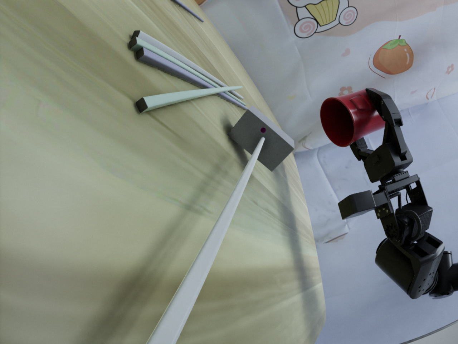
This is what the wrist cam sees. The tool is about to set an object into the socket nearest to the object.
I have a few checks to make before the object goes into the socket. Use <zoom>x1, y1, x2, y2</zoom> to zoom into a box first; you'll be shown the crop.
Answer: <zoom>230, 90, 330, 190</zoom>
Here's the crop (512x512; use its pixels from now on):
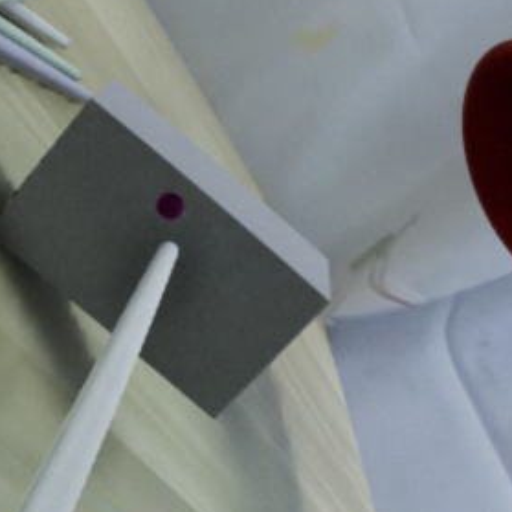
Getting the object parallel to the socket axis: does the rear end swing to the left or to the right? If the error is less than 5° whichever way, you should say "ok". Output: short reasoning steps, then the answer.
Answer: Leading end at [168, 249]
50 mm back along its center line: [129, 333]
If it were straight, that would be at [135, 335]
The difference has a component of 5.8 px to the left
At about 6.2 px/mm, that's 5.8 / 6.2 = 0.9 mm
Its rear end leans asin(0.9 / 50) = 1° that way, so its leading end points to the right
So: ok
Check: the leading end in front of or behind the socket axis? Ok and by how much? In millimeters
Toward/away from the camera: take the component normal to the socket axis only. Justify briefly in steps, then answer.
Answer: Leading end at [168, 249], socket at [170, 206]
Gap along the axis ≈ 6.1 mm
Pushed straight in, it lands at [172, 241]
Its miss has a component of 31.9 px away from the viewer
Scale that way ≈ 4.63 px/mm
Offset = 31.9 / 4.63 = 6.9 mm
So: Behind, 6.9 mm
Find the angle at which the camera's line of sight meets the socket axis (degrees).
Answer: 15°
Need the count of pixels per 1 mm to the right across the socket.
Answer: 4.9
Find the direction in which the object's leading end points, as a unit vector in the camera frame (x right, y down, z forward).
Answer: [0.27, -0.41, 0.87]
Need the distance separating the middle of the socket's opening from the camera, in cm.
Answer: 23.3 cm
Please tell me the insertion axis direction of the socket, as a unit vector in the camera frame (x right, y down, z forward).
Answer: [0.25, -0.41, 0.87]
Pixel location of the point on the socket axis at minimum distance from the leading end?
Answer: [166, 213]
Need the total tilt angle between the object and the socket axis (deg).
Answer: 1°
